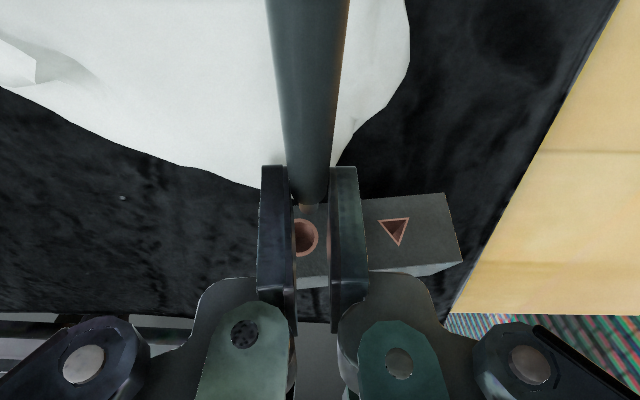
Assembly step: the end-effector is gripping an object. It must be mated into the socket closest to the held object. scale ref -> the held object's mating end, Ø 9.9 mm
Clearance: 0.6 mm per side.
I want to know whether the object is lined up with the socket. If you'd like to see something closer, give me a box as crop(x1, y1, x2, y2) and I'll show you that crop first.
crop(250, 140, 410, 300)
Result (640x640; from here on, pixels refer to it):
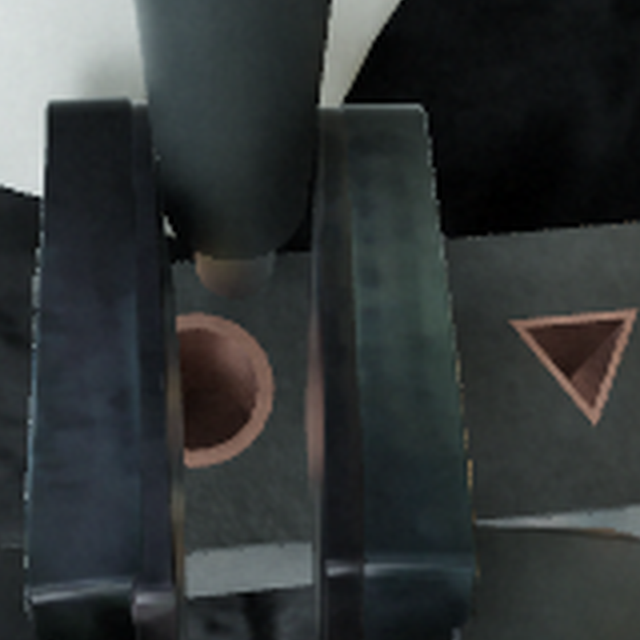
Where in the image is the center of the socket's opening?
(195, 388)
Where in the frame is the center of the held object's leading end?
(234, 262)
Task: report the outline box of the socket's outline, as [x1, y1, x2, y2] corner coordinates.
[132, 328, 258, 450]
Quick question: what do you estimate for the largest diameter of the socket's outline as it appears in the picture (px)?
127 px
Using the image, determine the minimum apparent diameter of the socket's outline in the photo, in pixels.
122 px
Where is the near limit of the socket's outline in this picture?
(199, 450)
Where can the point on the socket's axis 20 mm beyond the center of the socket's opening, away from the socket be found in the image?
(186, 320)
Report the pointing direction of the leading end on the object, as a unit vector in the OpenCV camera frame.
[-0.03, 0.38, 0.92]
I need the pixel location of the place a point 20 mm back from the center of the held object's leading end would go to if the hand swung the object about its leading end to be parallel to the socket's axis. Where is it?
(232, 151)
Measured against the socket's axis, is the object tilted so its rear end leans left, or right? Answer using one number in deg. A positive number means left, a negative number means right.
0
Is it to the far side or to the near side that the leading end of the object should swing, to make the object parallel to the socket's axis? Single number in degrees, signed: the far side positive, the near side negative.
+1
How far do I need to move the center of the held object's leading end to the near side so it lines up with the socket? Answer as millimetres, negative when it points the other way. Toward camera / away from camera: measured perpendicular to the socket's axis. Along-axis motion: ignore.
+5
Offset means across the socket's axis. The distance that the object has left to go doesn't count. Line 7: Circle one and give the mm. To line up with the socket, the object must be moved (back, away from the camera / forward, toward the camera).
Forward, toward the camera, 5 mm
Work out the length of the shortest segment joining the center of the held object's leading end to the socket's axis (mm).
6 mm
